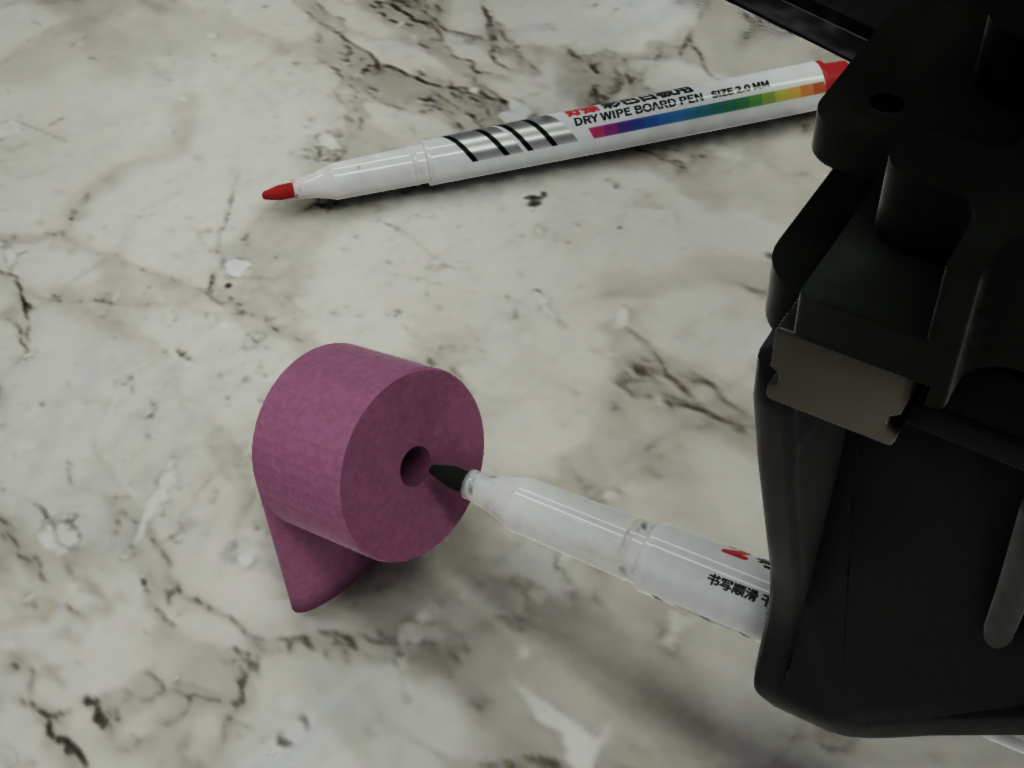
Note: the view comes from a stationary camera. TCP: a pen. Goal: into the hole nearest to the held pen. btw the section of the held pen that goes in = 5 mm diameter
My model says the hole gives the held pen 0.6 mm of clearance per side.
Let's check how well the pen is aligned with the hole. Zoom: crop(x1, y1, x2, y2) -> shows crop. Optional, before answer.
crop(330, 350, 560, 580)
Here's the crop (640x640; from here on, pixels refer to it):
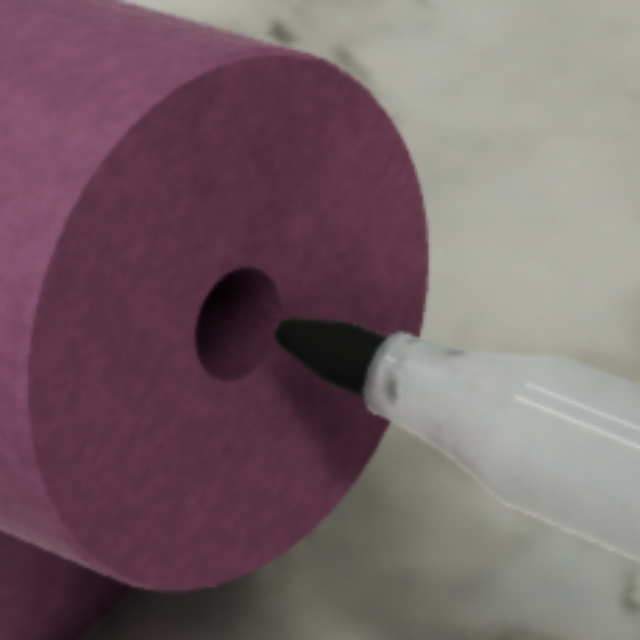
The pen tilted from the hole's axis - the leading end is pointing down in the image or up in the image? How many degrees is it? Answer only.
2° up
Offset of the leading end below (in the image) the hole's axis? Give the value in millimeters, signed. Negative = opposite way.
-0.5
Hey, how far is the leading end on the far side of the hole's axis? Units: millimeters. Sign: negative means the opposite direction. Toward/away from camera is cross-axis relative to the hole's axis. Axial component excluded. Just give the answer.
+0.1
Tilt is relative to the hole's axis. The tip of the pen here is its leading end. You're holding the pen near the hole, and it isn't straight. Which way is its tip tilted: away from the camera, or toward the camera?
toward
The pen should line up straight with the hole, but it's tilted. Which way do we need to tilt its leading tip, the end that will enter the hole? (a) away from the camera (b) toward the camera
a
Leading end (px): (278, 328)
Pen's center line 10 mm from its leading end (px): (436, 391)
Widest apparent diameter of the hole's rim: 117 px
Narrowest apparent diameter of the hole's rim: 80 px
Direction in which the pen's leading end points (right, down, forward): [-0.84, -0.30, 0.45]
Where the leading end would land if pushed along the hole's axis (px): (242, 316)
